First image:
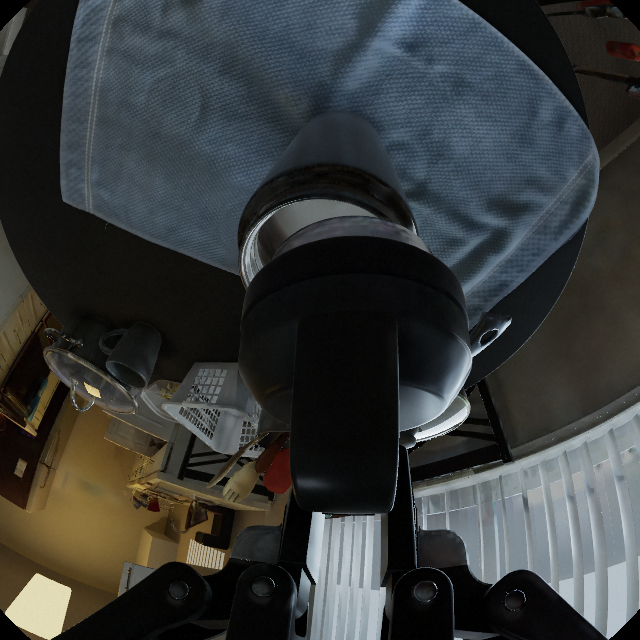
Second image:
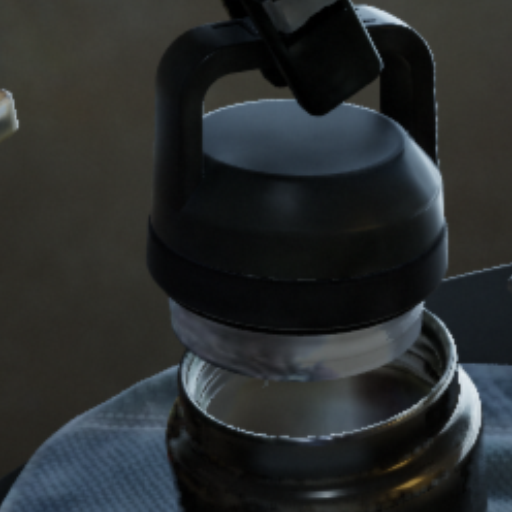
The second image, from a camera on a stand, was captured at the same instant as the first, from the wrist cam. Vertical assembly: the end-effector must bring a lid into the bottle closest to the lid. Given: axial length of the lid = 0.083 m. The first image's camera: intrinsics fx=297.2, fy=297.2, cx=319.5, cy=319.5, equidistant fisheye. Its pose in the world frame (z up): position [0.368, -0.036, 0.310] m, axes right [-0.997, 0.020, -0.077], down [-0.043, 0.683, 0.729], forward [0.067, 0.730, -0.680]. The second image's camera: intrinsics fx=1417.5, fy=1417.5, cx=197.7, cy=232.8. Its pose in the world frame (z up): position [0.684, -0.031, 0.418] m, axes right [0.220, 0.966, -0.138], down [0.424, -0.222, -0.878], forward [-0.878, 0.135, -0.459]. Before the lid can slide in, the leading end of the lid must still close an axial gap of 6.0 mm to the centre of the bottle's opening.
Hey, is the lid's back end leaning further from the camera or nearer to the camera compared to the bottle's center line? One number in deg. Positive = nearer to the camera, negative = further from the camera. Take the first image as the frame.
-7
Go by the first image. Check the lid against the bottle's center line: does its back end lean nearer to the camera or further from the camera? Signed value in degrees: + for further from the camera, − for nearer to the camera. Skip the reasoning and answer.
7
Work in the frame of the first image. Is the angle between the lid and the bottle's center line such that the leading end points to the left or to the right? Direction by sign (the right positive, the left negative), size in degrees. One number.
-1
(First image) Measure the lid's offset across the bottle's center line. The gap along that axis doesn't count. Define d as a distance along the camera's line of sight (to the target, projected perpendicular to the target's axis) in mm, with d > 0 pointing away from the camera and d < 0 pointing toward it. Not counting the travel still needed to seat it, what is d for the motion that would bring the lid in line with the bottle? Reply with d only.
1
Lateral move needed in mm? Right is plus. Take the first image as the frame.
-12 mm
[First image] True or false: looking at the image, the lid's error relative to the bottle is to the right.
True
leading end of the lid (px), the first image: [353, 286]
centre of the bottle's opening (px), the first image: [324, 277]
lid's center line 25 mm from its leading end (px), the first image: [354, 339]
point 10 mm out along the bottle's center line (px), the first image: [322, 293]
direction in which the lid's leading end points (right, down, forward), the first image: [0.06, -0.81, 0.59]
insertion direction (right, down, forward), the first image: [0.08, -0.73, 0.68]
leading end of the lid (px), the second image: [295, 316]
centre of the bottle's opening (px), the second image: [315, 356]
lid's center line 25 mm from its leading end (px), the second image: [296, 232]
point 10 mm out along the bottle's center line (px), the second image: [311, 324]
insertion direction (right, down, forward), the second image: [0.14, 0.88, 0.46]
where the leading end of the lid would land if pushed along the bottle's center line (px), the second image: [297, 335]
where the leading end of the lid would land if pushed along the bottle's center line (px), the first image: [353, 276]
